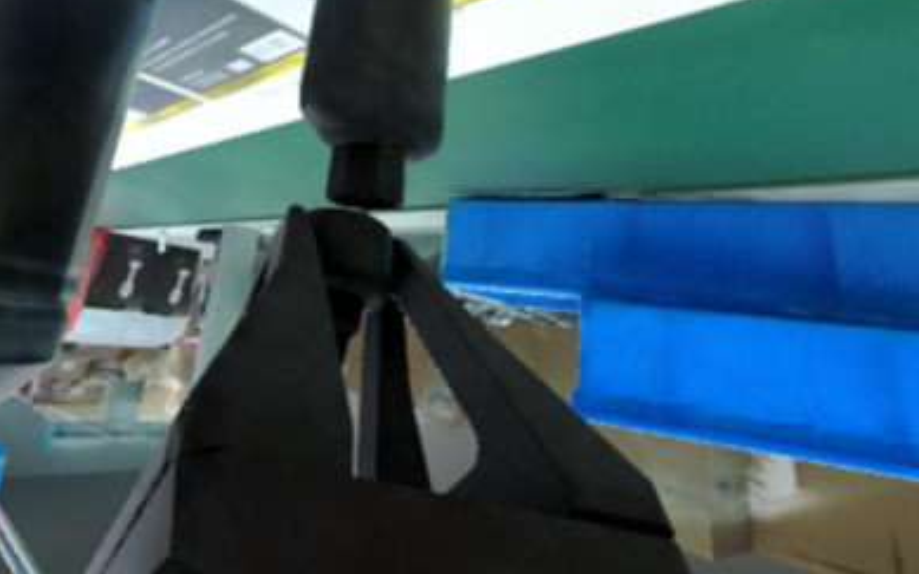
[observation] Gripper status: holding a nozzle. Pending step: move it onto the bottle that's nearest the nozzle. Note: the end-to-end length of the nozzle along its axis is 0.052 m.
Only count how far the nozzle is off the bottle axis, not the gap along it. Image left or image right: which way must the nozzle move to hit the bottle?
Image right
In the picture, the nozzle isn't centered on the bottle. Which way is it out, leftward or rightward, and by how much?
Leftward, 5 mm
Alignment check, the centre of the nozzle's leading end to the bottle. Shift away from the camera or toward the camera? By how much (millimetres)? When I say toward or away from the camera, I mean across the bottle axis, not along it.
Hard to tell from this view: somewhere between 7 mm toward and 7 mm away. A closer look or another angle would help.
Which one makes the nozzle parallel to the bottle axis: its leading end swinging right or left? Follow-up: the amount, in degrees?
1 degree right
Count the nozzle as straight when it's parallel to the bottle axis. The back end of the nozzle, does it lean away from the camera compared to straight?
No
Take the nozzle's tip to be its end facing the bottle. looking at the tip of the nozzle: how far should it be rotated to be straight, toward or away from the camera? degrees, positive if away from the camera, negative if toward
-20°
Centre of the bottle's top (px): [364, 203]
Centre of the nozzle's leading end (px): [341, 233]
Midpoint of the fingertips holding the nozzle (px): [338, 239]
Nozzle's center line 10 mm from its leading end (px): [336, 270]
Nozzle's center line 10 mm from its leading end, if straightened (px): [335, 273]
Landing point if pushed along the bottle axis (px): [345, 200]
